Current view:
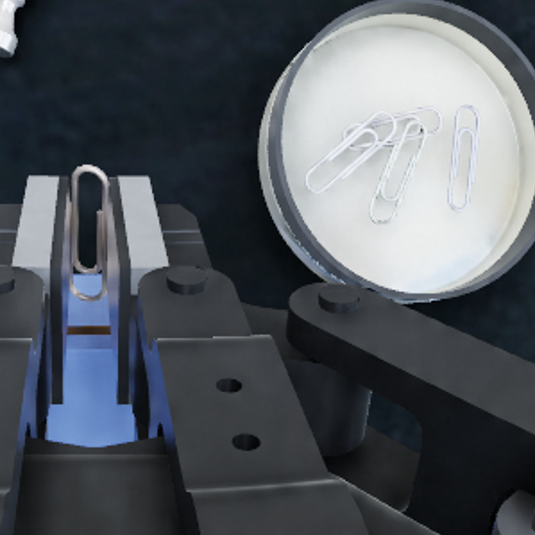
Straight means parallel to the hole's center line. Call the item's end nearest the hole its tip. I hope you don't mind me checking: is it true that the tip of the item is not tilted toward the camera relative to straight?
Yes

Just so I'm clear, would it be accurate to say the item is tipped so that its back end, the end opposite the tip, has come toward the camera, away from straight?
Yes

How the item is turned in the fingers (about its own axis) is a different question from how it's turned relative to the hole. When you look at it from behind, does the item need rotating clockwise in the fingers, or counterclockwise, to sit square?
counterclockwise

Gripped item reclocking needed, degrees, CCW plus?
+20°

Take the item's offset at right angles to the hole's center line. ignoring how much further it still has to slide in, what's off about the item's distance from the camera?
it's too close

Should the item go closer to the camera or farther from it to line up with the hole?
Farther

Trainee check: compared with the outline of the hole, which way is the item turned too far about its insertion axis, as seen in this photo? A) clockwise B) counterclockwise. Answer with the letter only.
A

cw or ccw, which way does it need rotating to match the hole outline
ccw

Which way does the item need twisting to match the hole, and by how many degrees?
Counterclockwise, 21°
